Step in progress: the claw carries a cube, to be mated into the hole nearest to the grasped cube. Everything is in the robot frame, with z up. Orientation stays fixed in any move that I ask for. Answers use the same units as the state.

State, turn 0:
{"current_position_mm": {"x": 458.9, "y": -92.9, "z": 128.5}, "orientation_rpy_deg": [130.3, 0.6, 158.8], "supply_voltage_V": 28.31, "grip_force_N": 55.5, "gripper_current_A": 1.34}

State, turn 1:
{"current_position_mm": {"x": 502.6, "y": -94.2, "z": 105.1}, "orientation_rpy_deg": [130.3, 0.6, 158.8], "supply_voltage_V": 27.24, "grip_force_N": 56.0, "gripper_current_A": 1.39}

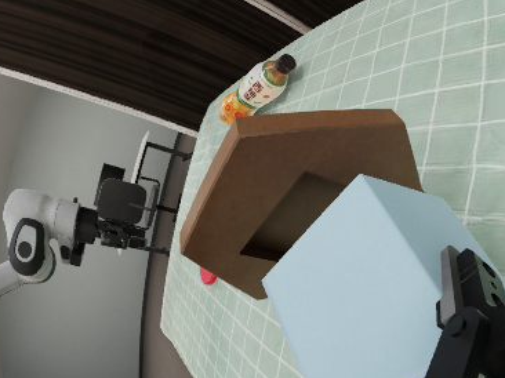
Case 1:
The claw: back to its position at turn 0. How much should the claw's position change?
{"x": -43.7, "y": 1.3, "z": 23.4}

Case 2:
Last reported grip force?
56.0 N
